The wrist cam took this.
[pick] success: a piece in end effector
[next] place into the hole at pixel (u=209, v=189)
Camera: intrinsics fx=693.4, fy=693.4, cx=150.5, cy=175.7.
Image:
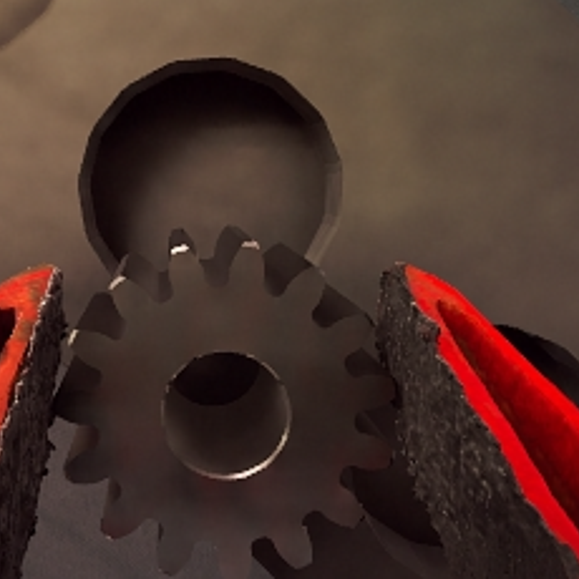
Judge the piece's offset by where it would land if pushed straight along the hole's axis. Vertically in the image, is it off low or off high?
Low
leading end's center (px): (212, 357)
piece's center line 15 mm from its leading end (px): (219, 387)
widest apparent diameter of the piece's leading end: 266 px
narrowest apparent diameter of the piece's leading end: 263 px
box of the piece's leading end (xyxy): [80, 225, 345, 489]
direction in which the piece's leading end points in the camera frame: [0.02, -0.01, 1.00]
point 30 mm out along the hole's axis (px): (215, 191)
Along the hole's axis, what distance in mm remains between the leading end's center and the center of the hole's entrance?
Can't tell exactly when looking along the axis: probably 5 to 18 mm. A look from the side would settle it.
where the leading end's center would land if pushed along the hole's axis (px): (209, 338)
